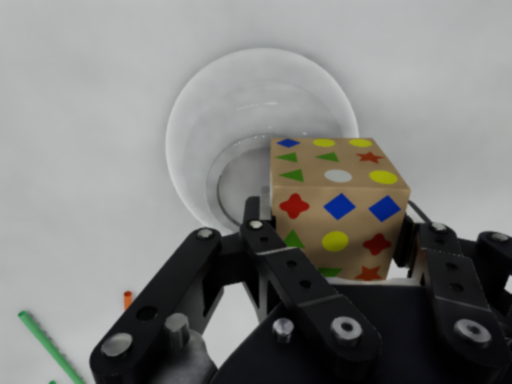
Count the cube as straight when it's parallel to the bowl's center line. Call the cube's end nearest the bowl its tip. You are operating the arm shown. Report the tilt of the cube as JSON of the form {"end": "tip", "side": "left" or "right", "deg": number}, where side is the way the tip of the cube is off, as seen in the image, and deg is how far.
{"end": "tip", "side": "right", "deg": 3}

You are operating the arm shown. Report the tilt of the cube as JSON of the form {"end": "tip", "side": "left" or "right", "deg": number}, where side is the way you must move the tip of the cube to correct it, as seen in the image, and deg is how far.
{"end": "tip", "side": "left", "deg": 3}

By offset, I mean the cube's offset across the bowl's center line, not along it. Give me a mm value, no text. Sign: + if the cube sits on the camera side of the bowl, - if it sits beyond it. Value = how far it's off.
4

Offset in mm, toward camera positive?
4 mm

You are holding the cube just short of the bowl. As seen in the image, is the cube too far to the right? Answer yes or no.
Yes

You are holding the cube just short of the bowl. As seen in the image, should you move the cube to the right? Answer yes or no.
No
